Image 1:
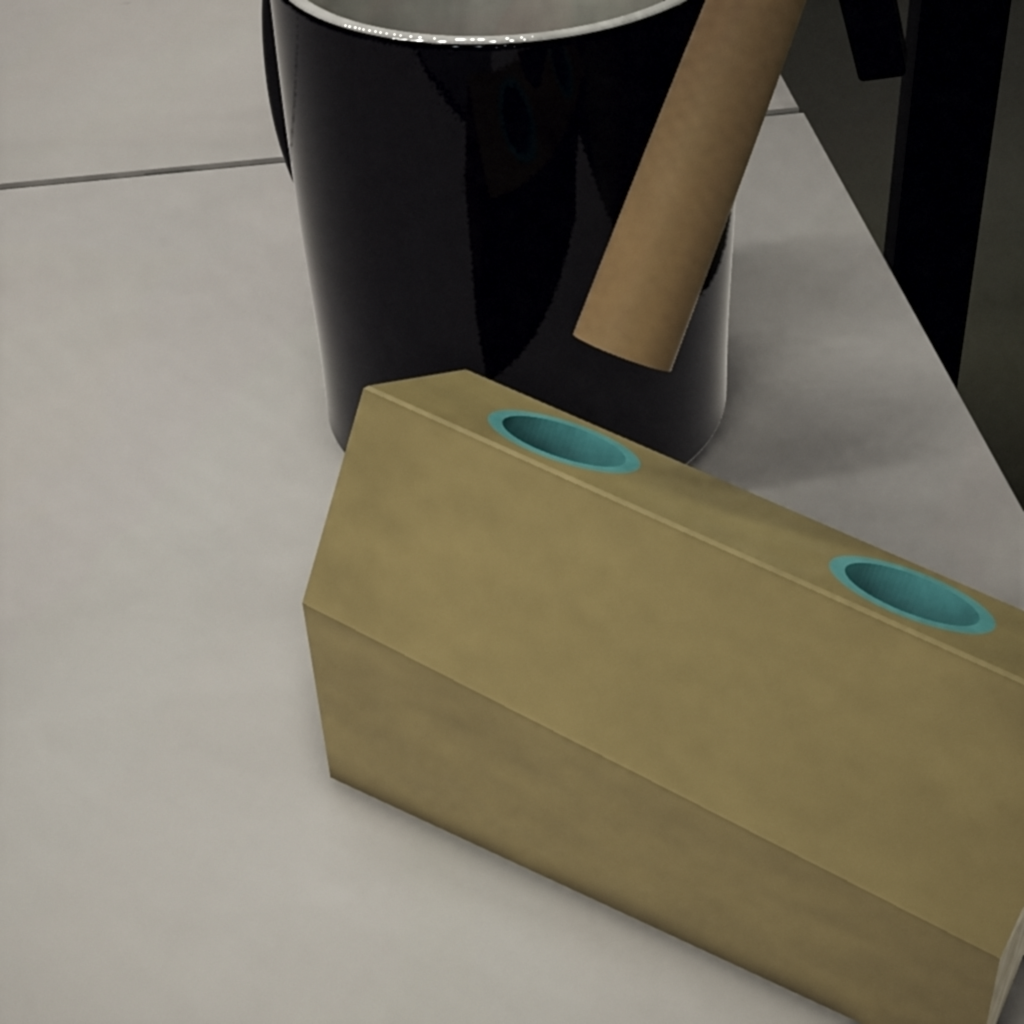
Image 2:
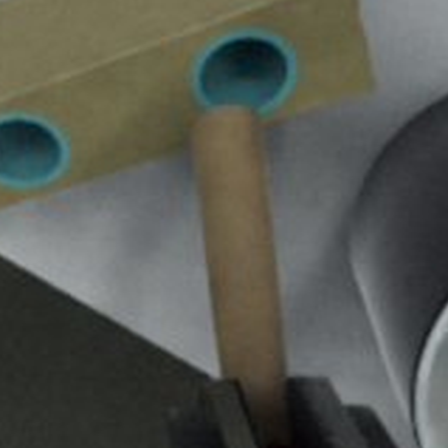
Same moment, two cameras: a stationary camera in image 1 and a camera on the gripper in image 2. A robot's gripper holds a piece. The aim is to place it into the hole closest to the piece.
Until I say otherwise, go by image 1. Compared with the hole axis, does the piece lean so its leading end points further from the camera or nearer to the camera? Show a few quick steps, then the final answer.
Leading end at (622, 352)
30 mm back along its center line: (700, 148)
If it were straight, that would be at (690, 145)
The difference has a component of 1.9 px further from the camera
At about 0.62 px/mm, that's 1.9 / 0.62 = 3.1 mm
Its rear end leans asin(3.1 / 30) = 6° that way, so its leading end points nearer to the camera
So: nearer

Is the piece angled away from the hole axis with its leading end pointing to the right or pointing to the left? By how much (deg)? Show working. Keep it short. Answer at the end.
Leading end at (622, 352)
30 mm back along its center line: (700, 148)
If it were straight, that would be at (690, 145)
The difference has a component of 10.2 px to the right
At about 7.33 px/mm, that's 10.2 / 7.33 = 1.4 mm
Its rear end leans asin(1.4 / 30) = 3° that way, so its leading end points to the left
So: left, 3°
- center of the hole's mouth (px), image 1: (564, 440)
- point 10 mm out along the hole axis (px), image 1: (585, 376)
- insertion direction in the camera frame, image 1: [-0.29, 0.91, 0.30]
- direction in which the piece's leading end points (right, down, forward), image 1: [-0.34, 0.92, 0.20]
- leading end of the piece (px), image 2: (226, 130)
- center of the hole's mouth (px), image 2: (243, 75)
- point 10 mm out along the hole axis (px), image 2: (246, 108)
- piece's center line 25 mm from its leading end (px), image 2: (237, 230)
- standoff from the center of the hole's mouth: 15.5 mm
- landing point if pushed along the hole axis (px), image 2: (222, 79)
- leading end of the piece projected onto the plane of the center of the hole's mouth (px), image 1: (588, 453)

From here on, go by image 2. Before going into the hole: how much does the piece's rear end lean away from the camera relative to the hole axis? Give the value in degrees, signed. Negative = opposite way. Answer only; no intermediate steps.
6
